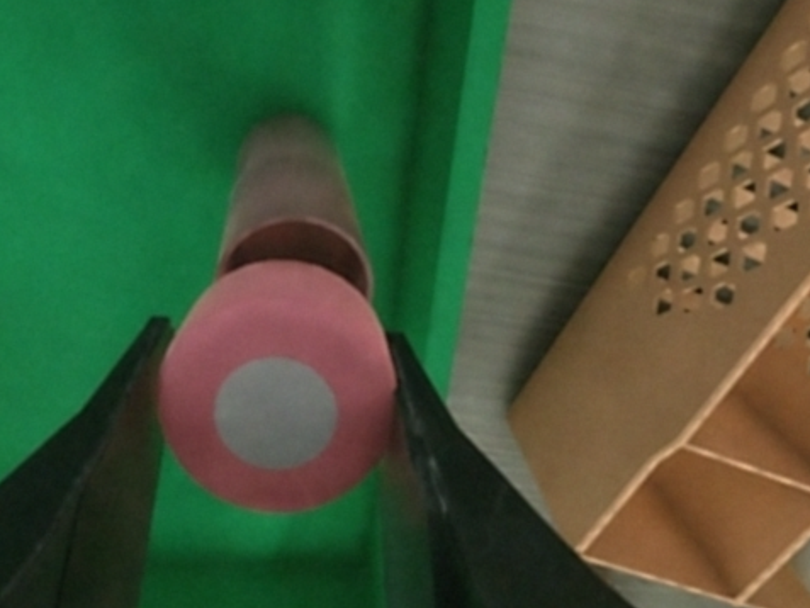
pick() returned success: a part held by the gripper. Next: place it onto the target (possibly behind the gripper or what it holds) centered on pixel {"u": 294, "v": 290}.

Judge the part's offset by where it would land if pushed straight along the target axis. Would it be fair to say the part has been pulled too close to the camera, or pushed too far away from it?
pulled

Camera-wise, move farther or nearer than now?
Farther

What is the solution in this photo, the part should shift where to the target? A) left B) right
B

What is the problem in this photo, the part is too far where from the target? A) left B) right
A

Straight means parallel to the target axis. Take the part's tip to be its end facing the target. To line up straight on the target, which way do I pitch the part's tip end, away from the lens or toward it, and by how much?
Toward the lens, 11°

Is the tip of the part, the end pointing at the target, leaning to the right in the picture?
Yes

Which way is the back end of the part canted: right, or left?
It's canted left.

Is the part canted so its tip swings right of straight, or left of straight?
Right
